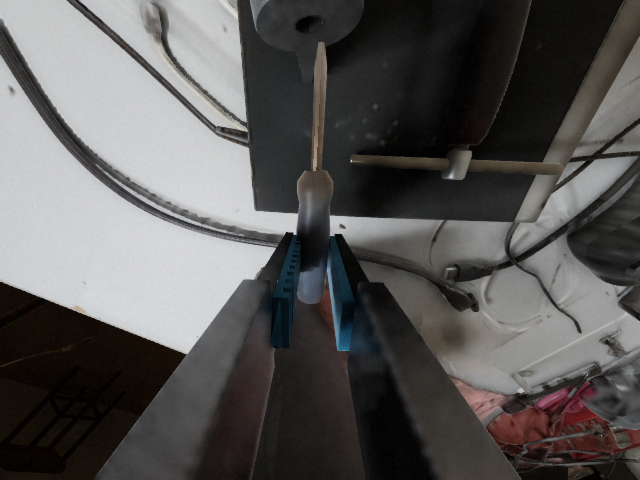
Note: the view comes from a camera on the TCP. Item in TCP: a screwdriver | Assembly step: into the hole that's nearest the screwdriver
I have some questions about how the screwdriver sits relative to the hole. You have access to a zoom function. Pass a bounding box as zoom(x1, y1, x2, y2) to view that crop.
zoom(240, 0, 430, 190)
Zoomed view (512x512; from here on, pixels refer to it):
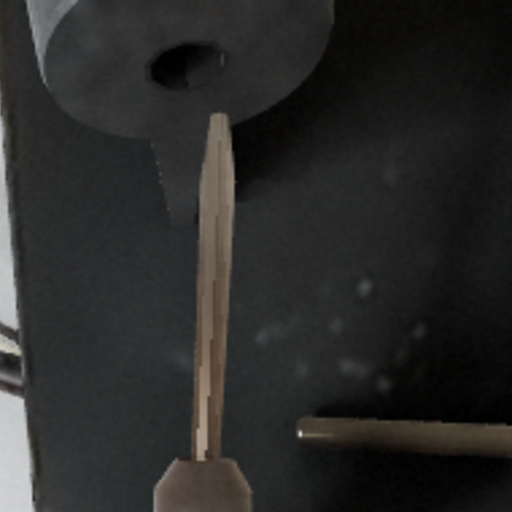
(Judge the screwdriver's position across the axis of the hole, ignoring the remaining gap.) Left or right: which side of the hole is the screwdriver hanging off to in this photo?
right
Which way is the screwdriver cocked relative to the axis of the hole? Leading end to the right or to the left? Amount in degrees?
10° right
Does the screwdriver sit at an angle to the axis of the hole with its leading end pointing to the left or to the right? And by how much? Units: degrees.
10° right
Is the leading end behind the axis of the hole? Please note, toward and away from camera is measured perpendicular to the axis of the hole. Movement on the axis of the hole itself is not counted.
Yes
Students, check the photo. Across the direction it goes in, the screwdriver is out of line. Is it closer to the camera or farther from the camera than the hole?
Farther
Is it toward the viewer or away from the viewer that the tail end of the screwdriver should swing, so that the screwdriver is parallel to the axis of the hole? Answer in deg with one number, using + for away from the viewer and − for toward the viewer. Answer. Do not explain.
-1
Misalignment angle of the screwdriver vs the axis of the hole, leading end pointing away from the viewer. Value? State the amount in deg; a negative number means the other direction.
-1
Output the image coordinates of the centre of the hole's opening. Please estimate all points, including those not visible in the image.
[186, 67]
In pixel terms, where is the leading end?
[220, 111]
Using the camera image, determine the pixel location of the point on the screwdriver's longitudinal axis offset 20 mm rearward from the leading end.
[211, 325]
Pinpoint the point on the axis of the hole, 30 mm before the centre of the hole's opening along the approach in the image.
[221, 386]
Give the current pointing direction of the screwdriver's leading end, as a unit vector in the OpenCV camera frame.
[0.05, -0.89, -0.45]
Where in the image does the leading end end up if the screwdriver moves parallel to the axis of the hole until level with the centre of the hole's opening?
[216, 71]
